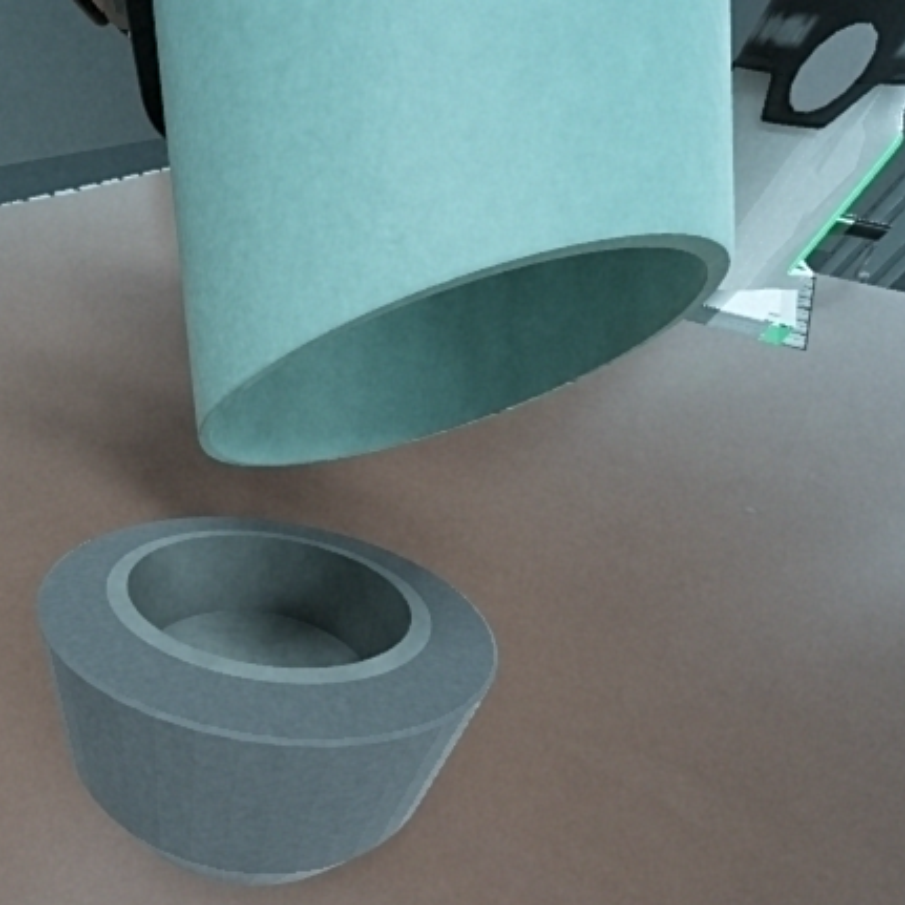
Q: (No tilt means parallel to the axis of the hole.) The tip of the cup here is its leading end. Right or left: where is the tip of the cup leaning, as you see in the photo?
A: right

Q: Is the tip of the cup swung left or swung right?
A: It's swung right.

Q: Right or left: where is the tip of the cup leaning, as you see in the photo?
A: right

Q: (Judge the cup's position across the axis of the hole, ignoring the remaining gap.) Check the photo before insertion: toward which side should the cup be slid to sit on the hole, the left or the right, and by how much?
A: The left, 20.0 mm

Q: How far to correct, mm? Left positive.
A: 20.0 mm

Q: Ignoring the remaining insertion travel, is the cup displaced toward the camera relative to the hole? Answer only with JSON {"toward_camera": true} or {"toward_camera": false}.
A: {"toward_camera": true}

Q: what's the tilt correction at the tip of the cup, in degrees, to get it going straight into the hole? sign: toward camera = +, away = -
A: -19°
